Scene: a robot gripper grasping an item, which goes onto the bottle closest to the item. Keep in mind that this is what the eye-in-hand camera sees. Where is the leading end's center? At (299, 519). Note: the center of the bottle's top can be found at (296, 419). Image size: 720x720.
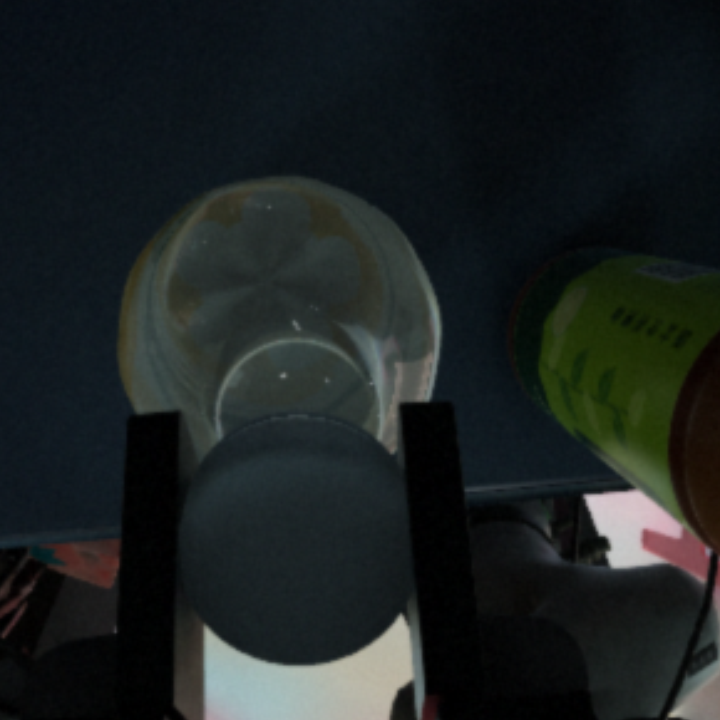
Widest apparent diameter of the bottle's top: 179 px
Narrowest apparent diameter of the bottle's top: 171 px
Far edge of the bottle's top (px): (309, 503)
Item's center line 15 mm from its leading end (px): (298, 562)
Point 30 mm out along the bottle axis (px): (308, 487)
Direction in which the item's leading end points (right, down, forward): [-0.03, -0.30, 0.95]
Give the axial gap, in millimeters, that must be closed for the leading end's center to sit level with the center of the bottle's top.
Can't tell exactly from nearly end-on: probably 1 to 16 mm. A side view would settle it.
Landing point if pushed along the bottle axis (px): (295, 495)
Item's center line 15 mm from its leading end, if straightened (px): (305, 562)
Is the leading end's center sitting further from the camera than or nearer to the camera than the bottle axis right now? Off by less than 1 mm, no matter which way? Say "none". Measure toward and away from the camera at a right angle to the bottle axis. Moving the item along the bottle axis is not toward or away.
Further
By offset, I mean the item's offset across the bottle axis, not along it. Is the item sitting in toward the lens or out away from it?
out
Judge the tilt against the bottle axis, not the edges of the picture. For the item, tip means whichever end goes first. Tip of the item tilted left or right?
Right
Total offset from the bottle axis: 11.1 mm
